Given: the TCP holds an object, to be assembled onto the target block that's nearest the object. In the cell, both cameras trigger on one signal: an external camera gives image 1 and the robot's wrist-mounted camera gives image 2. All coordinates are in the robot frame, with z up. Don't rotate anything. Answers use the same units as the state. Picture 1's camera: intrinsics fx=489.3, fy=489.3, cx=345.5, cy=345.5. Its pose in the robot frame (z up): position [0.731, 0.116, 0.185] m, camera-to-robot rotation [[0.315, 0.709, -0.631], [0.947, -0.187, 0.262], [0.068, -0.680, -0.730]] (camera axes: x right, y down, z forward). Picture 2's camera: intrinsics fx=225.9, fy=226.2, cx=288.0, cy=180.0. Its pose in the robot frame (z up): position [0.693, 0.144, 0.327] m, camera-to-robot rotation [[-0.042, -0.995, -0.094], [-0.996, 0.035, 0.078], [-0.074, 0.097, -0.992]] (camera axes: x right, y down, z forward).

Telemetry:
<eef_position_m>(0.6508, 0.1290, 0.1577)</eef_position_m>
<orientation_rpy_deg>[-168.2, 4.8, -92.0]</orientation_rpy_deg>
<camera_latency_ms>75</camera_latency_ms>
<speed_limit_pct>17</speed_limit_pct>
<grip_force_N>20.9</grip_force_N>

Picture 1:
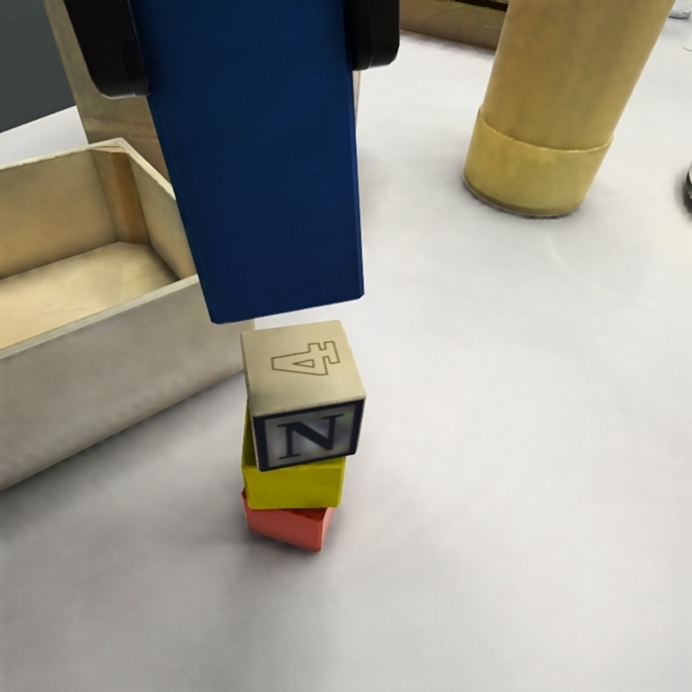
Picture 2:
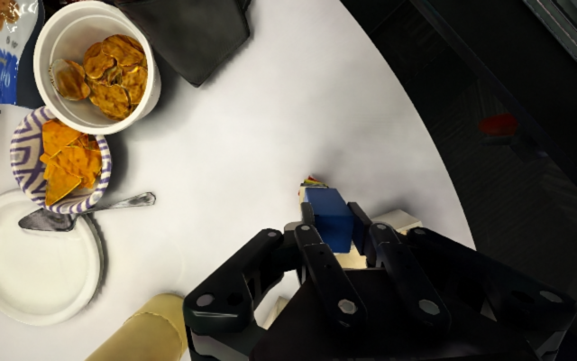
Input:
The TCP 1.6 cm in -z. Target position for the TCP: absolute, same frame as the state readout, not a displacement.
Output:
(0.6508, 0.1290, 0.1417)

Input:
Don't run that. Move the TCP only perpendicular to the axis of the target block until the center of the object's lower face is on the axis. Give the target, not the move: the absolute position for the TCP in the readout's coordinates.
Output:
(0.6470, 0.1339, 0.1577)
